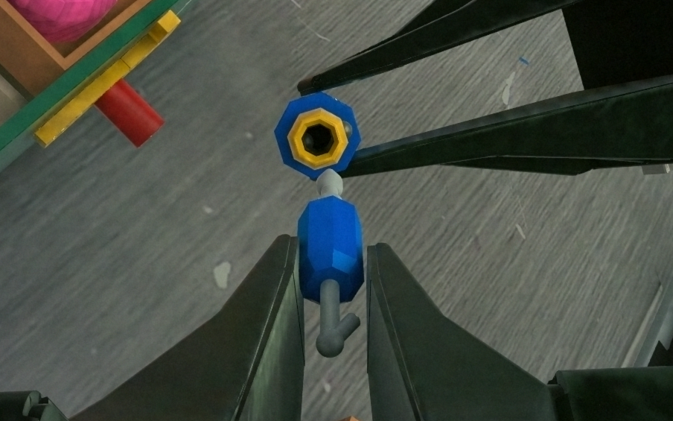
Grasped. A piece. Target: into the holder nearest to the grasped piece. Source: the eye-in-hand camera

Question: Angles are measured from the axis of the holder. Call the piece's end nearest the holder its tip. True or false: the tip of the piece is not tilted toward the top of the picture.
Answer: False
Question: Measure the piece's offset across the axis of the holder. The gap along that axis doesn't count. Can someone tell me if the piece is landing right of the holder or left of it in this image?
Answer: It's landing right of it.
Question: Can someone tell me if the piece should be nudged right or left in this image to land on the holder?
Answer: It should be nudged left.
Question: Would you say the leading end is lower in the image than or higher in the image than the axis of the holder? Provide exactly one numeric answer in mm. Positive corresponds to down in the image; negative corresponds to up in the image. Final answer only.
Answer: 4
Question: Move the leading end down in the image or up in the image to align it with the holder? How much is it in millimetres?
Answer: up, 4 mm
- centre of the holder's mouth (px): (317, 139)
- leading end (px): (329, 172)
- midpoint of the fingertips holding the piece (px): (327, 233)
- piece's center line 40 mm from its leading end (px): (329, 307)
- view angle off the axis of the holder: 4.7 degrees
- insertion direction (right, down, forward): [-0.06, -0.08, 1.00]
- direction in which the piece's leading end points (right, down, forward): [-0.06, -0.42, 0.91]
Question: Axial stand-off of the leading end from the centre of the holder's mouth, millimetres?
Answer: Unclear from nearly end-on: probably 19 to 39 mm. A side view would help.
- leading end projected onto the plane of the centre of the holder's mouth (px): (330, 158)
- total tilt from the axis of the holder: 20.2 degrees
